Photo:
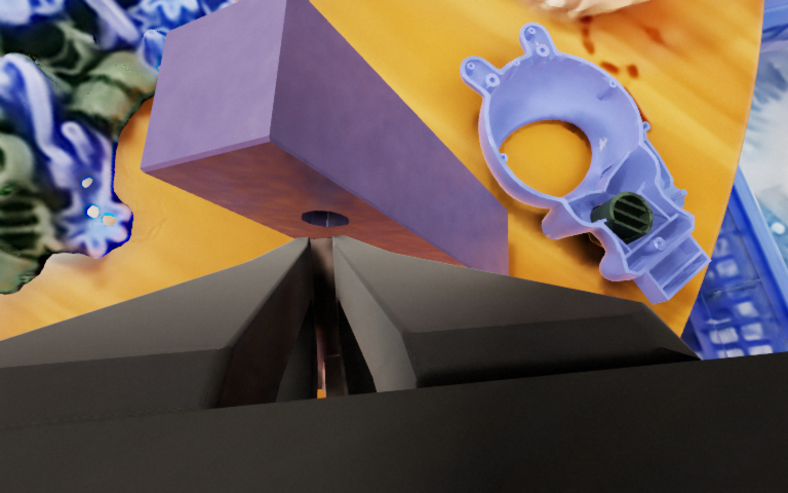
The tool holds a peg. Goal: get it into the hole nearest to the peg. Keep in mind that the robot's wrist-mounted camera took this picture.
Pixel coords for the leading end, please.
[321, 238]

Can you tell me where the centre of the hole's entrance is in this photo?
[324, 219]

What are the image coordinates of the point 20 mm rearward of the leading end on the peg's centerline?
[327, 334]

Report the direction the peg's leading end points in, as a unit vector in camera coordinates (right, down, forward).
[-0.06, -1.00, -0.04]

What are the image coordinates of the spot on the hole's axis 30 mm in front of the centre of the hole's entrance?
[311, 367]

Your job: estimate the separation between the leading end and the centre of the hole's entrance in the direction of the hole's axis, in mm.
4.2

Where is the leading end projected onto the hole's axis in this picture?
[323, 238]

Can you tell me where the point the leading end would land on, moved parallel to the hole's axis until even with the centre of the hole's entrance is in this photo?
[323, 218]

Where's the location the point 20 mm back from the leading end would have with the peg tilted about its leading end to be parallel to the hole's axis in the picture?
[312, 336]

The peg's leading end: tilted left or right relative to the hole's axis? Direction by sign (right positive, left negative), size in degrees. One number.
-9

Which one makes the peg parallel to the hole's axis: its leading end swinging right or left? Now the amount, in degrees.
9 degrees right

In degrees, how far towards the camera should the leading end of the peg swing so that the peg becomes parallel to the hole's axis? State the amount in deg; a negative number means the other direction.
-18

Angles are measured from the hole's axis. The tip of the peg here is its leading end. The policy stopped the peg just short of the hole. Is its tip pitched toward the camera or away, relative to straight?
Its tip is pitched toward the camera.
